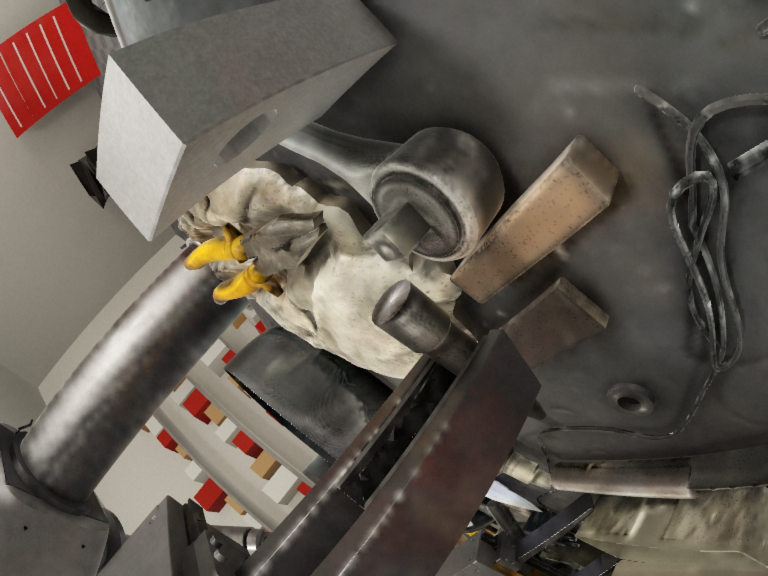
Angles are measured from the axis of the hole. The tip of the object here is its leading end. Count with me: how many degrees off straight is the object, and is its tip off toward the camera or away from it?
2.5 degrees, toward the camera.
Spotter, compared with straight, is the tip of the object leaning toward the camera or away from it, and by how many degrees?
Toward the camera, 2.5°
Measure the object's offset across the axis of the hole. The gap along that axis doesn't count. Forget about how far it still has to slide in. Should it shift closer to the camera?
No
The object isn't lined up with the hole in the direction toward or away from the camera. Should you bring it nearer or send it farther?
Farther
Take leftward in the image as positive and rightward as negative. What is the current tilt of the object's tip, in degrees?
10.2°
